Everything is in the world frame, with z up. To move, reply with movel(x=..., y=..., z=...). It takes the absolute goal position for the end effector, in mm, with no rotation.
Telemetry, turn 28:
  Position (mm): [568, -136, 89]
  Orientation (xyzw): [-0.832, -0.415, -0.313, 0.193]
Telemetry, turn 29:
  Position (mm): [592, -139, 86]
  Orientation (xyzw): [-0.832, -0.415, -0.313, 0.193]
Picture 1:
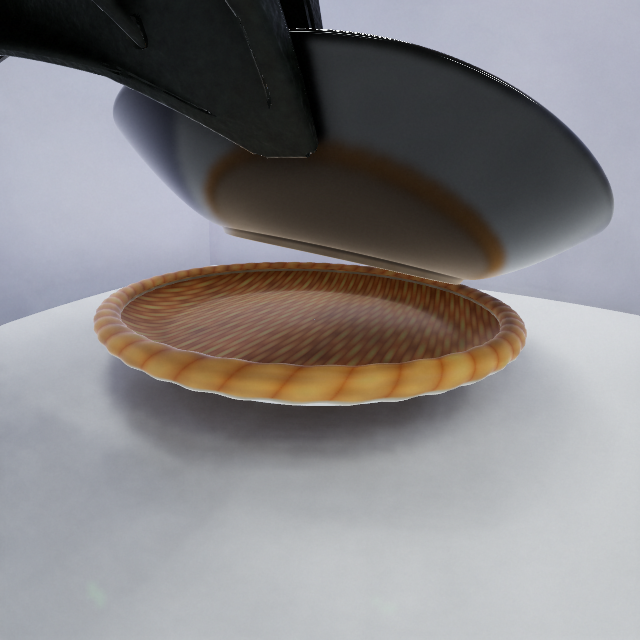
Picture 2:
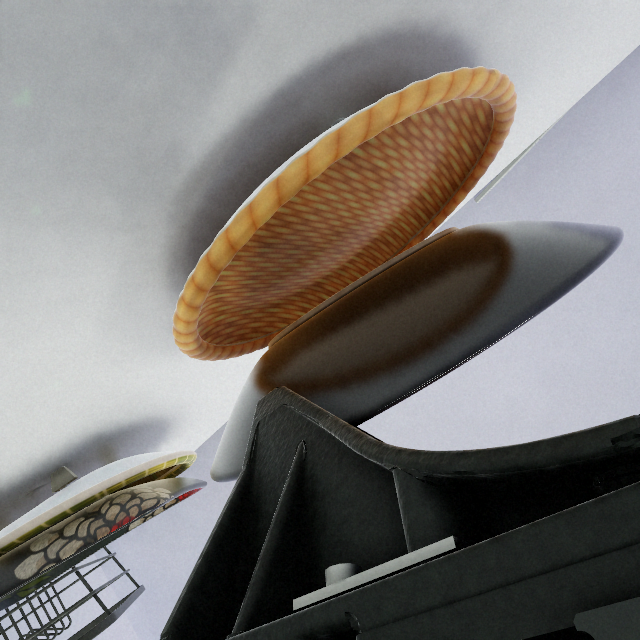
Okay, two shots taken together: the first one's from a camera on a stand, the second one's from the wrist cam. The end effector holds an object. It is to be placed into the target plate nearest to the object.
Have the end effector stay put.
movel(x=592, y=-139, z=86)
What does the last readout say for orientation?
[-0.832, -0.415, -0.313, 0.193]
